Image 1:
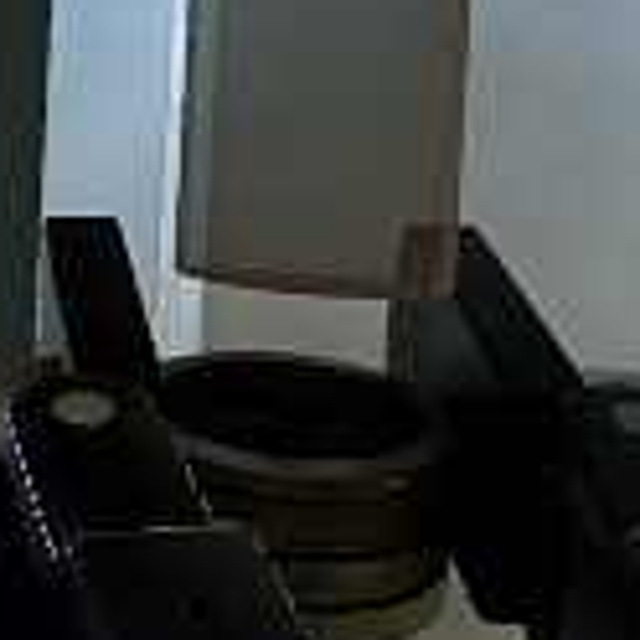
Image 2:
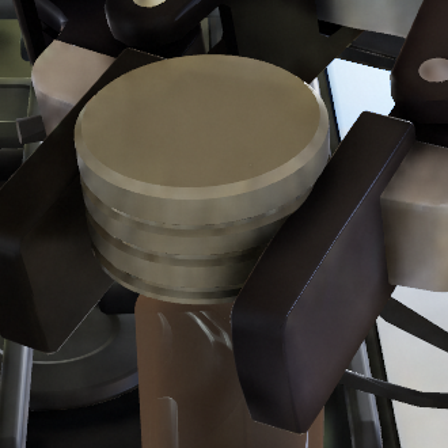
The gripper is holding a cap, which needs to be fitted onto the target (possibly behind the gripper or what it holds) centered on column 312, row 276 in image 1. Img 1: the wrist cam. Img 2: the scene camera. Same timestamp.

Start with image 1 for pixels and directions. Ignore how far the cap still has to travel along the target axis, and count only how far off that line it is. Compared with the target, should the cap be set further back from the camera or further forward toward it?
Further forward

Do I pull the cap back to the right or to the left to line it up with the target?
right

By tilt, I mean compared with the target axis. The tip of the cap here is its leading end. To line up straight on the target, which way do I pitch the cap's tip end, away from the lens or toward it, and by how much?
Away from the lens, 9°

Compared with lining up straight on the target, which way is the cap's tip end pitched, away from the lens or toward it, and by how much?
Toward the lens, 9°

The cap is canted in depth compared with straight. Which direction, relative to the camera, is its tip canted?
Toward the camera
